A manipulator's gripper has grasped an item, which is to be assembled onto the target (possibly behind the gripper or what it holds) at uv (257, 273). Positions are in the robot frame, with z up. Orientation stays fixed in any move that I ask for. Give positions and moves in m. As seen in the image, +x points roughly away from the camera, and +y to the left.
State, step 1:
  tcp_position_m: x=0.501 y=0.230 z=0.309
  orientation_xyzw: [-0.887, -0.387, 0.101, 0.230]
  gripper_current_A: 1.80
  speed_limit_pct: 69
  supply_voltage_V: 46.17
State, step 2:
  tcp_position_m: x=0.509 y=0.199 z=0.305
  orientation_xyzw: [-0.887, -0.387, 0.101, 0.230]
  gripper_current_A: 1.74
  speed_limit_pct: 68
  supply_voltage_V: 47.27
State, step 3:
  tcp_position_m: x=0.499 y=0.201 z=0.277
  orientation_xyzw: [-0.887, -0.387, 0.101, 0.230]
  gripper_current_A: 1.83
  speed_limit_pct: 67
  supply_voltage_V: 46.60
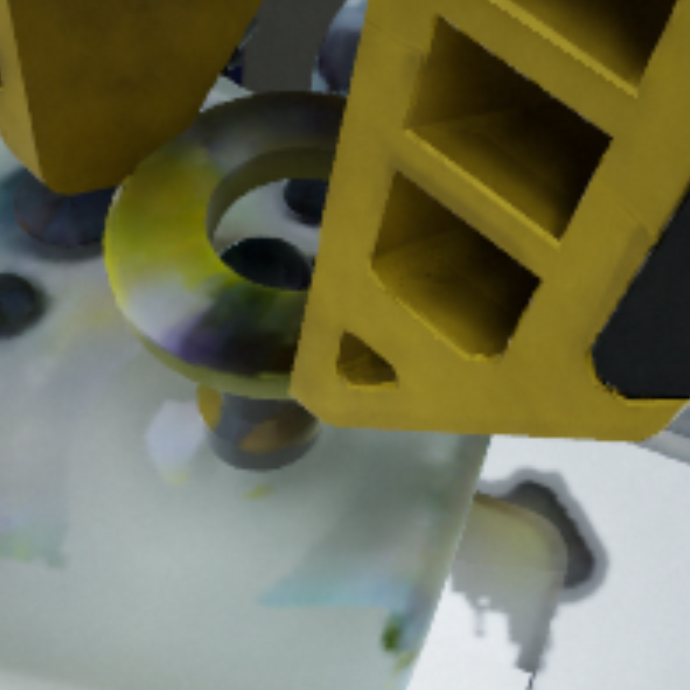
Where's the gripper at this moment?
x=0.499 y=0.201 z=0.277

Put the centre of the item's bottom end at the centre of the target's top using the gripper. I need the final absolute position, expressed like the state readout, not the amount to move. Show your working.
Now at x=0.499 y=0.201 z=0.277
Move by x=-0.001 y=0.005 z=-0.002
x: 0.499 - 0.001 = 0.498
y: 0.201 + 0.005 = 0.206
z: 0.277 - 0.002 = 0.275
=> x=0.498 y=0.206 z=0.275

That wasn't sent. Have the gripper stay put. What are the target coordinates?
x=0.499 y=0.201 z=0.277
